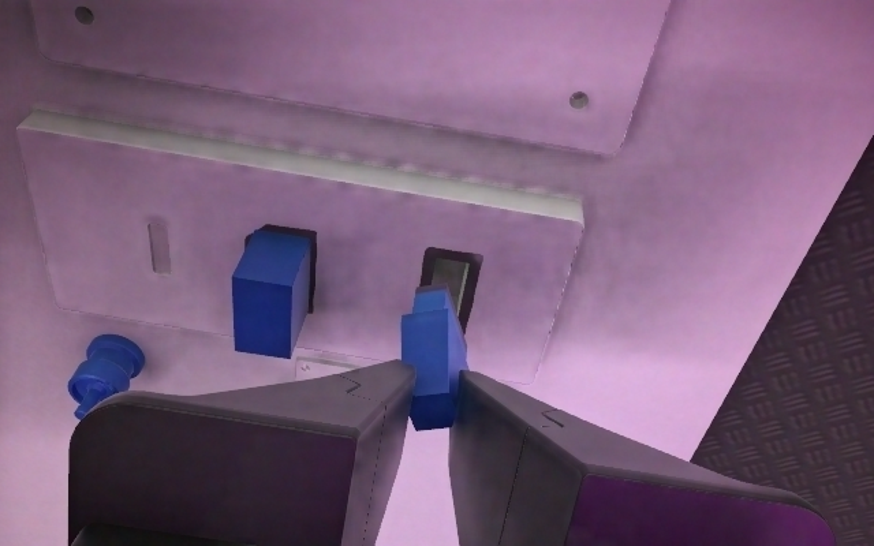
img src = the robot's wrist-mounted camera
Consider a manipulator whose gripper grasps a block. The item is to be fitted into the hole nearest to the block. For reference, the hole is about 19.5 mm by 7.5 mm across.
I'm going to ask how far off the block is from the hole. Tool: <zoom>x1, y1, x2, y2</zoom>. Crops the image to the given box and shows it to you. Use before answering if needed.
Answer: <zoom>270, 200, 550, 480</zoom>
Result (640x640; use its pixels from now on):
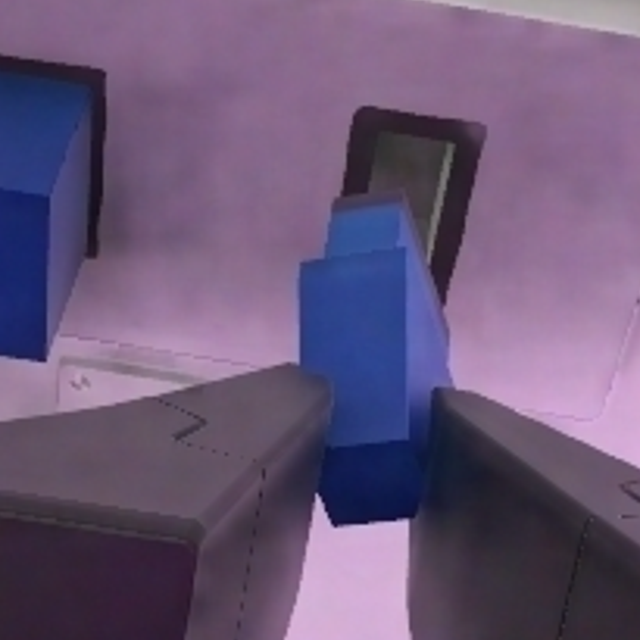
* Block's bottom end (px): (393, 267)
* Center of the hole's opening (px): (402, 213)
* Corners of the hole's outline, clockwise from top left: (378, 129), (457, 142), (424, 292), (351, 279)
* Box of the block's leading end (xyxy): [332, 187, 450, 340]
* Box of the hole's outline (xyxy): [351, 129, 457, 292]
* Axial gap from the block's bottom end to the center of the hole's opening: 0.0098 m
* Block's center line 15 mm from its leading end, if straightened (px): (378, 383)
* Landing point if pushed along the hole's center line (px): (401, 199)
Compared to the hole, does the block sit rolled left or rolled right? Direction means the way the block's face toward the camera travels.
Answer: Left
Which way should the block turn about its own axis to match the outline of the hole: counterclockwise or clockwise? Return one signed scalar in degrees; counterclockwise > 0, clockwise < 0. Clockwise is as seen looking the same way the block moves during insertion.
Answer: -22.7
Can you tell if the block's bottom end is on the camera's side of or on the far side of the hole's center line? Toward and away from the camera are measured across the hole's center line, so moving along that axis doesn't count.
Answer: Camera's side
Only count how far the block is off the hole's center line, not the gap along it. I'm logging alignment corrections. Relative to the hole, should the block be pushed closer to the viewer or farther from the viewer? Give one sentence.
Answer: It should be pushed farther from the viewer.
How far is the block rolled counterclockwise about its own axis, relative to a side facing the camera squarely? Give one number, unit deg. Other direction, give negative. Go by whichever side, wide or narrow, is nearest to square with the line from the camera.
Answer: 18.9
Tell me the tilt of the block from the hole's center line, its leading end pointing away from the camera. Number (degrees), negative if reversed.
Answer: -0.9
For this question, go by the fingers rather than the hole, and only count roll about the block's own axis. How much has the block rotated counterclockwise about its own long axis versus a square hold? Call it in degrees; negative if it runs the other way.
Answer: 23.6
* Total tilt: 1.1°
